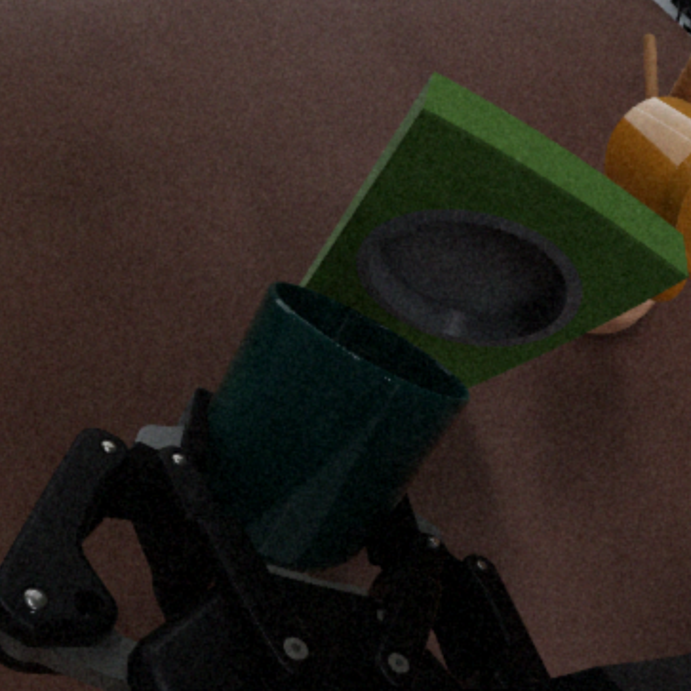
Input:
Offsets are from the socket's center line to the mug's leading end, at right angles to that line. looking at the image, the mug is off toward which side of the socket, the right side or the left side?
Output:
the left side

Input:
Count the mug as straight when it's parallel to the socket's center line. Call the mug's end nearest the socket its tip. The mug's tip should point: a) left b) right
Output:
a

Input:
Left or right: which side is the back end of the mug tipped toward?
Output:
Left

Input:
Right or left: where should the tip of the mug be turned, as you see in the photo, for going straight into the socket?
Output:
left

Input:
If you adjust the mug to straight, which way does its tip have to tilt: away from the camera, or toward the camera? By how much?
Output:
Away from the camera, 34 degrees

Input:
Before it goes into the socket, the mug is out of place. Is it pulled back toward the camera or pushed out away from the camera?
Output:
Pulled back

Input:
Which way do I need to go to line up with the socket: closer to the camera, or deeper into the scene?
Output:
Deeper into the scene.
